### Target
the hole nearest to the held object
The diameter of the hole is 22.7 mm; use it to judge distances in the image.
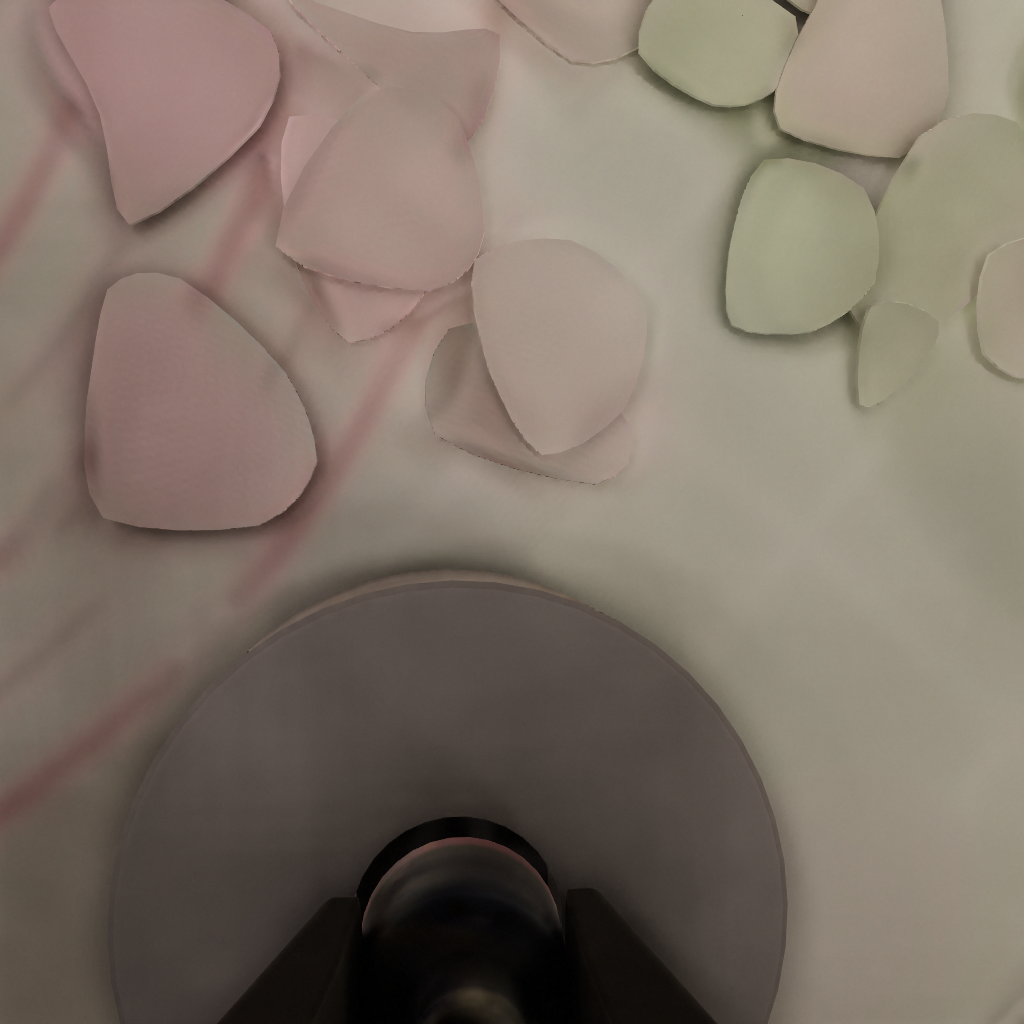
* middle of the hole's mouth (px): (457, 922)
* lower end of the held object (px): (461, 937)
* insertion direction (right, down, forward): [-0.09, 0.00, 1.00]
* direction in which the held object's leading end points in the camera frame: [-0.07, 0.08, 0.99]
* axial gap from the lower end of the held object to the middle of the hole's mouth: 4 mm
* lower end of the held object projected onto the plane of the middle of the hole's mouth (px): (459, 924)
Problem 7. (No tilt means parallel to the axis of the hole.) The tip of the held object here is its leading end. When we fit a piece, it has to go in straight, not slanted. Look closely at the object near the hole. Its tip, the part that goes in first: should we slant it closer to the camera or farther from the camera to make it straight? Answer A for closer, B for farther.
A
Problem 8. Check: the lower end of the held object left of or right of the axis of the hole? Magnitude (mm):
0 mm
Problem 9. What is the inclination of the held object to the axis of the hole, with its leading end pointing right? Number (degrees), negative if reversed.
1
